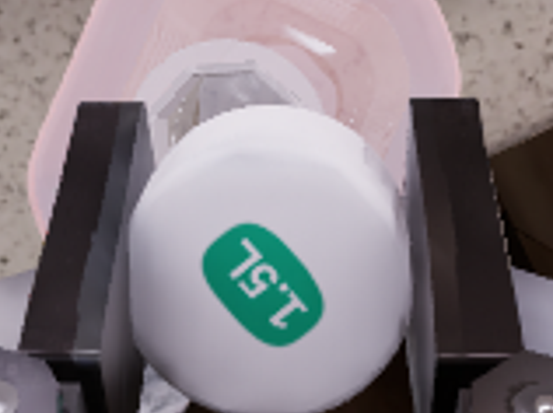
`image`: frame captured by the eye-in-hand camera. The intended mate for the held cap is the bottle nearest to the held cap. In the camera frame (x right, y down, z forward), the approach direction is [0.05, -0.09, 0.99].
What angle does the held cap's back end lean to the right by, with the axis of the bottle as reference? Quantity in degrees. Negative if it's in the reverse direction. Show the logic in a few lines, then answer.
Leading end at (273, 235)
20 mm back along its center line: (265, 284)
If it were straight, that would be at (270, 261)
The difference has a component of 5.3 px to the left
At about 10.02 px/mm, that's 5.3 / 10.02 = 0.5 mm
Its back end leans asin(0.5 / 20) = 1° that way, so its leading end points to the right
So: -1
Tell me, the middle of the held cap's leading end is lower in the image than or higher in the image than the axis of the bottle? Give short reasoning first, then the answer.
Leading end at (273, 235), bottle at (227, 144)
Gap along the axis ≈ 28.5 mm
Pushed straight on, it lands at (276, 209)
Its miss has a component of 64.3 px toward the bottom of the picture
Scale that way ≈ 6.86 px/mm
Offset = 64.3 / 6.86 = 9.4 mm
So: lower
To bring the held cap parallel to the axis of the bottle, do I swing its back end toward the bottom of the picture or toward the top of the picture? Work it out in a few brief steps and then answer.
Leading end at (273, 235)
20 mm back along its center line: (265, 284)
If it were straight, that would be at (270, 261)
The difference has a component of 23.2 px toward the bottom of the picture
At about 9.9 px/mm, that's 23.2 / 9.9 = 2.3 mm
Its back end leans asin(2.3 / 20) = 7° that way, so its leading end points toward the top of the picture
So: up
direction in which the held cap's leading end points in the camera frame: [0.07, -0.21, 0.97]
